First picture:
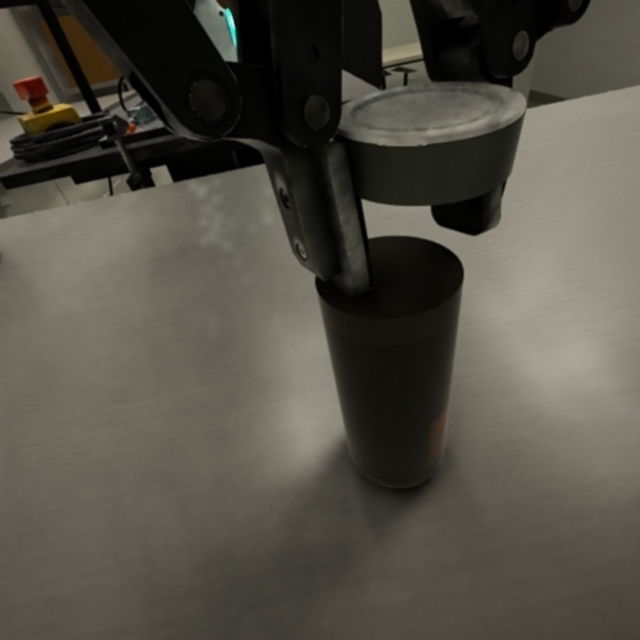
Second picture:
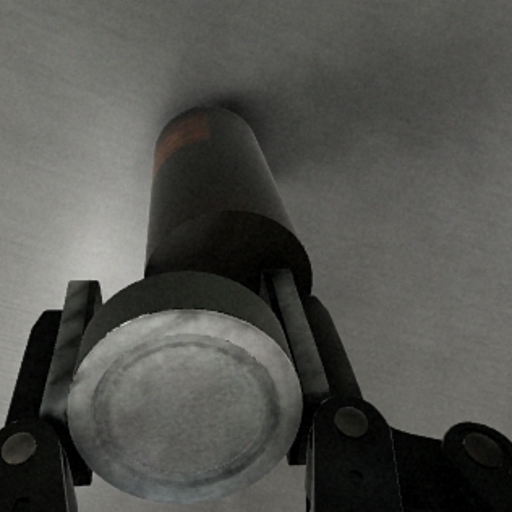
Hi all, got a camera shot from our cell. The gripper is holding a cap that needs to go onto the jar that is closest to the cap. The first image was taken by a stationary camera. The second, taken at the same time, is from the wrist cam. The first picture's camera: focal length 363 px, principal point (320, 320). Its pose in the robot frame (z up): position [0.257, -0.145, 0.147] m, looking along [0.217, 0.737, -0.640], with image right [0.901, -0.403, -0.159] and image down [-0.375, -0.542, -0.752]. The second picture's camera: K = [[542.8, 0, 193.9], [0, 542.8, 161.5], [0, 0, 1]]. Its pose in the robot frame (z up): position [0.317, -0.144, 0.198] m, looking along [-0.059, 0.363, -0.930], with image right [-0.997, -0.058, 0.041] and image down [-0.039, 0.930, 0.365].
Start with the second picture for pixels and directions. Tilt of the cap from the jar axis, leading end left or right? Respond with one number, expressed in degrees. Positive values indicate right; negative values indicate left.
-0.4
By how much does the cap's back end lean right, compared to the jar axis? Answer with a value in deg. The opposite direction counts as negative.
+0.4
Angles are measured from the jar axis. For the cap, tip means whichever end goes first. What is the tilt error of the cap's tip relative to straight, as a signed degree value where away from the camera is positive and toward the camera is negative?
+3.5°
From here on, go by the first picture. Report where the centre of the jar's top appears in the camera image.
(386, 271)
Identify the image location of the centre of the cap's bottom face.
(419, 166)
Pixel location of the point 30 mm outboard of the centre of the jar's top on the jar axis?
(380, 159)
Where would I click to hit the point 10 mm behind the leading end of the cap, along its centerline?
(422, 120)
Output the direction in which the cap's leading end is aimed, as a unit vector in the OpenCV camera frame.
[0.13, 0.72, 0.68]
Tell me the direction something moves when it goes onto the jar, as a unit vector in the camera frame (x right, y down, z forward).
[0.16, 0.75, 0.64]
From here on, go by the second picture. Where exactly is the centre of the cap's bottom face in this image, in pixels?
(184, 364)
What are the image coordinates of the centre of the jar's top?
(228, 286)
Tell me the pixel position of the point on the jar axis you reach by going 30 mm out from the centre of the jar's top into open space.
(244, 380)
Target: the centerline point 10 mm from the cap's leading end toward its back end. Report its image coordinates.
(185, 402)
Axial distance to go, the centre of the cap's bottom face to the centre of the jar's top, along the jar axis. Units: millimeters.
25.2 mm
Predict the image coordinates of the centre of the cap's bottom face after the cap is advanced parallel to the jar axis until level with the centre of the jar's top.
(181, 288)
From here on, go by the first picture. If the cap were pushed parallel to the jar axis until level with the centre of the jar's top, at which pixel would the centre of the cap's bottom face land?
(418, 256)
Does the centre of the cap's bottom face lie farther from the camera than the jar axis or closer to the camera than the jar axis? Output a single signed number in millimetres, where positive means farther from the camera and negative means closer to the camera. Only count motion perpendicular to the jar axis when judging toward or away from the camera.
+6.8
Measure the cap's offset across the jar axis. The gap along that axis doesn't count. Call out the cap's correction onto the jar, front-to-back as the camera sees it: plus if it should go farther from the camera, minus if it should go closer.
-6.8 mm
